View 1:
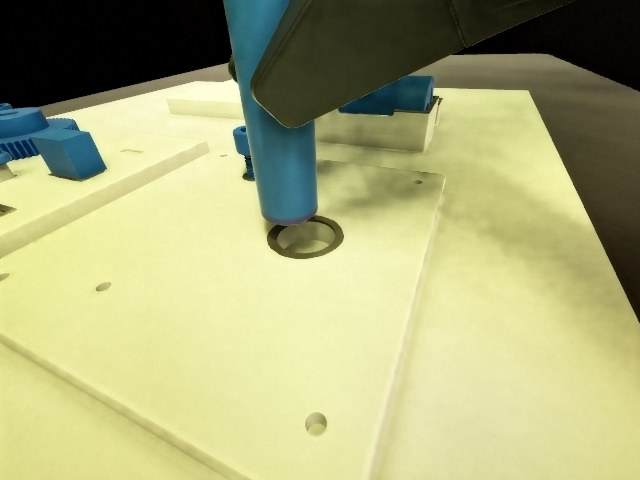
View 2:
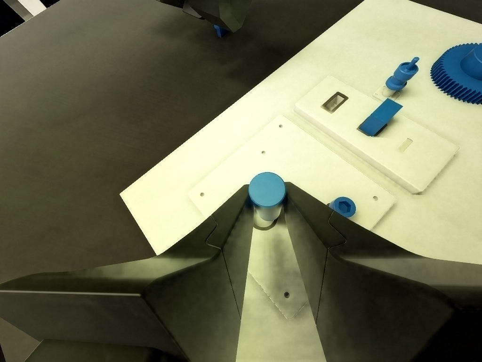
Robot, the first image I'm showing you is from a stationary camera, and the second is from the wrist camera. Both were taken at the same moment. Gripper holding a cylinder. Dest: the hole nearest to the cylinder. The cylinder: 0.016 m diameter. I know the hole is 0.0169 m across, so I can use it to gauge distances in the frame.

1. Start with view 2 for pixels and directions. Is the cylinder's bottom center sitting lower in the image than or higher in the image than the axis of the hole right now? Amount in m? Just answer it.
higher, 0.0029 m

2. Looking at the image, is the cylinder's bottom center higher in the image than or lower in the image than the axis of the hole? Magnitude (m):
higher, 0.0029 m

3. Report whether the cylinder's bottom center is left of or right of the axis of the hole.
right

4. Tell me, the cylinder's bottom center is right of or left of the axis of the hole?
right
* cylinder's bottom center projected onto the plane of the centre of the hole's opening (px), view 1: x=292, y=230
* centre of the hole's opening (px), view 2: x=263, y=215
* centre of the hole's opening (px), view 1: x=305, y=234
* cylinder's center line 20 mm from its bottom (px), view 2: x=268, y=203
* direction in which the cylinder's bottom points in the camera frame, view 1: [0.03, 0.78, 0.63]
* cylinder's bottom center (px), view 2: x=268, y=209
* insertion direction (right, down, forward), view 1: [0.05, 0.81, 0.59]

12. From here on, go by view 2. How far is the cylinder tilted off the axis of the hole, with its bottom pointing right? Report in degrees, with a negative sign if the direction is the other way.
+3

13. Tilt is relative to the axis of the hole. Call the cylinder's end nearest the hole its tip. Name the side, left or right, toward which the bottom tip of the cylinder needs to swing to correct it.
left
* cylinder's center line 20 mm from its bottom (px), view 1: x=282, y=140
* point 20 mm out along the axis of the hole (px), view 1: x=300, y=169
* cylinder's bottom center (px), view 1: x=289, y=209
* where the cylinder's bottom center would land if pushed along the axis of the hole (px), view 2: x=268, y=211
